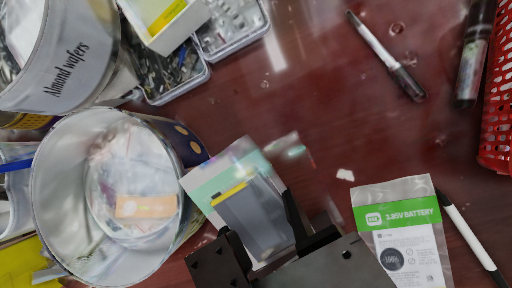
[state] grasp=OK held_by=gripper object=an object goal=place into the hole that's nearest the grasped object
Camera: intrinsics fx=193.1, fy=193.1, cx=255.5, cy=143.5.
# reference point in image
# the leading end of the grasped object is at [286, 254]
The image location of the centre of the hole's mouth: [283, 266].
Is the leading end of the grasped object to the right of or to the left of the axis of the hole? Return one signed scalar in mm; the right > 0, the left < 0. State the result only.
+8.9
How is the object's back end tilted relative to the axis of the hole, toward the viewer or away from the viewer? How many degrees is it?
17° toward
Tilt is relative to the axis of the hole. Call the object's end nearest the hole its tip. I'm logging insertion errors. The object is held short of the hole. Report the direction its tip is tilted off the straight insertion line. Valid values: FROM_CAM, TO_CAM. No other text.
FROM_CAM
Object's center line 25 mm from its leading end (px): [273, 238]
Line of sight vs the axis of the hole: 67°
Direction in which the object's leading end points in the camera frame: [0.57, 0.80, 0.19]
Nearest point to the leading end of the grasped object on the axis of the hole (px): [280, 261]
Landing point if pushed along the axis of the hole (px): [290, 259]
